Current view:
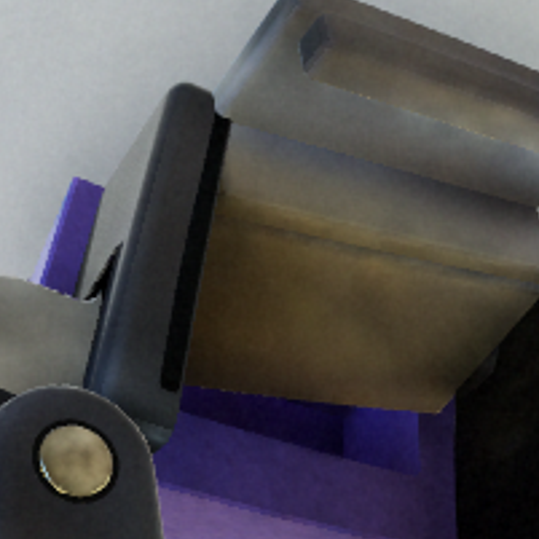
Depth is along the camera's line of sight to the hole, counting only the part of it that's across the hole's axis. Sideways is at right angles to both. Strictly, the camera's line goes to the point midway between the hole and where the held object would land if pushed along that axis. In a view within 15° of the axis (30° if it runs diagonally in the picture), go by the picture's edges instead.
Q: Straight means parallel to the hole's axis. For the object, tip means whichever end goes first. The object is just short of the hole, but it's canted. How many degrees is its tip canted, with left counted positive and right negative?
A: +5°
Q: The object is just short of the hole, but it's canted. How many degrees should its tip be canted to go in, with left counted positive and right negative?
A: -5°
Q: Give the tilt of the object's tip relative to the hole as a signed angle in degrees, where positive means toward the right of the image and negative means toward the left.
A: -5°
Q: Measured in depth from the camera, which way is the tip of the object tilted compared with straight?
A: Away from the camera
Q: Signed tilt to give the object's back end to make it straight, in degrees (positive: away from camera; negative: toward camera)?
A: +2°
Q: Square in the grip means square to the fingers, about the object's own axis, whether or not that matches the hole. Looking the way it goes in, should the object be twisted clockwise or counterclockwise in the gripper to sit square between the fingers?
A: It should be twisted clockwise in the gripper.
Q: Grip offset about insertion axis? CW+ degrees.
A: -12°
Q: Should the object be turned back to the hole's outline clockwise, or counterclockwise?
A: clockwise
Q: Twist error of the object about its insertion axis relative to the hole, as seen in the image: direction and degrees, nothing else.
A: counterclockwise 12°
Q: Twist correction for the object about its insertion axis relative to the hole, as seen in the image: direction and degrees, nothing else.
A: clockwise 12°
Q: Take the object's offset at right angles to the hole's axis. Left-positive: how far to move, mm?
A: -2.0 mm
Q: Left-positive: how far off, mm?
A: 2.0 mm
